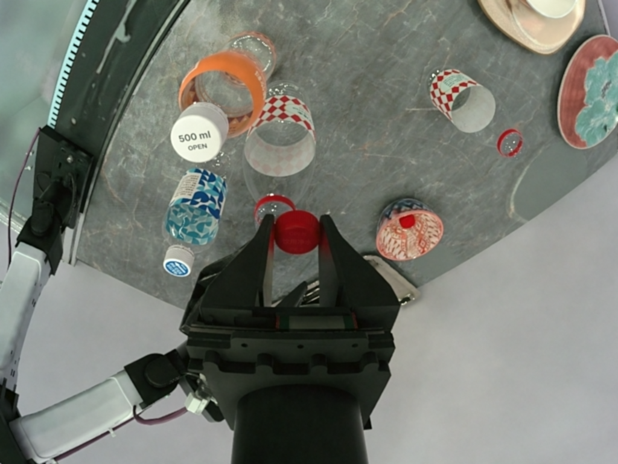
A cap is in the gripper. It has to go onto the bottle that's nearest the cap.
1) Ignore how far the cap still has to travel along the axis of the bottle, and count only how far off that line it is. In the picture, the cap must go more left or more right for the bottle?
More left
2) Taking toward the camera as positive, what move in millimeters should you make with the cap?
-3.3 mm
